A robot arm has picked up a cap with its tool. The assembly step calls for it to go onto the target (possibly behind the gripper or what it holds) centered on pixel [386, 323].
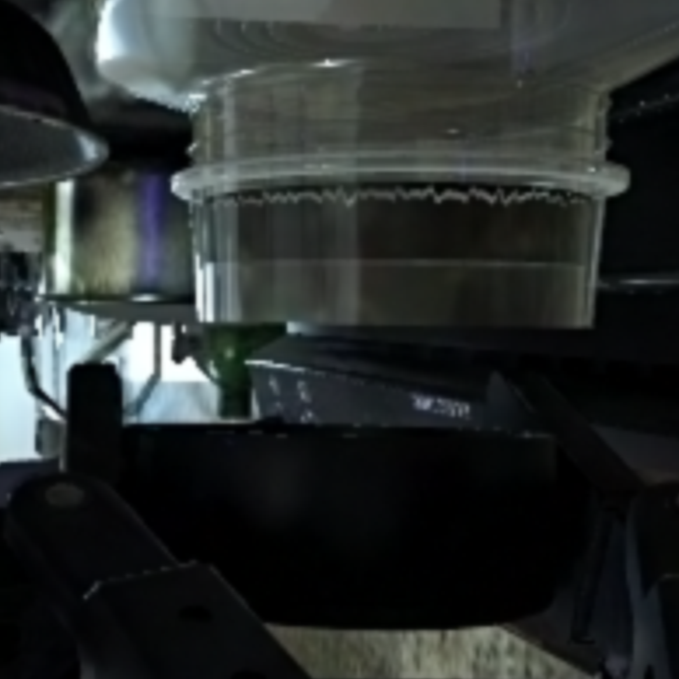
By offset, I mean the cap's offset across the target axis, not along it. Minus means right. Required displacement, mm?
-7.2 mm
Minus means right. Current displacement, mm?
7.2 mm
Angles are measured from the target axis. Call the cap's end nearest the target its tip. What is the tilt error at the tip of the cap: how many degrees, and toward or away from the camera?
4° away from the camera
